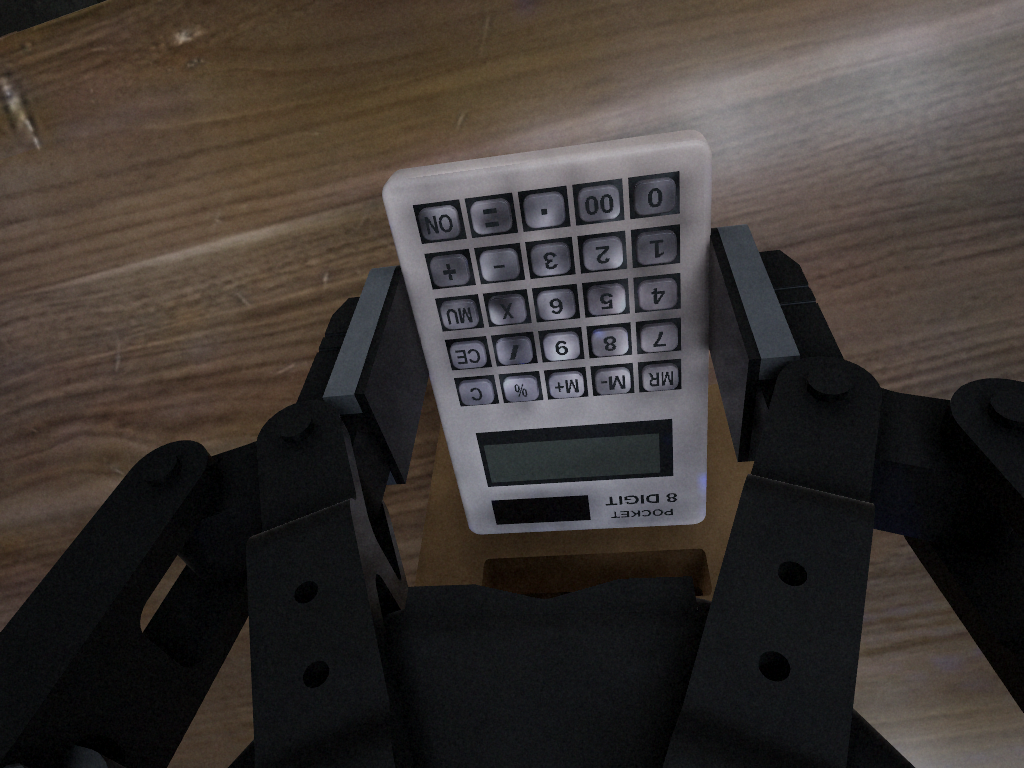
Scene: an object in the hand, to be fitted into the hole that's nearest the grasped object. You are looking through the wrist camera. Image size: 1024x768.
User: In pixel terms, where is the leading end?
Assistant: (584, 519)
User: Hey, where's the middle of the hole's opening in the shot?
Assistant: (592, 576)
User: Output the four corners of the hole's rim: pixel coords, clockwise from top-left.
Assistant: (484, 559), (704, 548), (713, 595), (480, 604)
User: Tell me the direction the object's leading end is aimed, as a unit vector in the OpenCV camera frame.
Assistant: [0.15, 0.82, 0.55]
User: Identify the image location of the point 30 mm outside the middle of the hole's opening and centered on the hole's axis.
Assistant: (582, 513)
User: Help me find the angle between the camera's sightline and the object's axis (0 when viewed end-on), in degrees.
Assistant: 44
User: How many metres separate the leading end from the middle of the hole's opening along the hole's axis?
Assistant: 0.0281 m
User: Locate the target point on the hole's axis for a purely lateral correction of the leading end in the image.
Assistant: (583, 518)
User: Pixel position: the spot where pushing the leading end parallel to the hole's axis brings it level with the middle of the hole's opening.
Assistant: (593, 577)
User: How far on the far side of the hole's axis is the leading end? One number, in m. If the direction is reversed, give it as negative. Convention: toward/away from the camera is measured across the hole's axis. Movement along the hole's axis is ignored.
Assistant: -0.0004
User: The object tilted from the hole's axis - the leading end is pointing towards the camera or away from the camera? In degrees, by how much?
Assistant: 11° towards
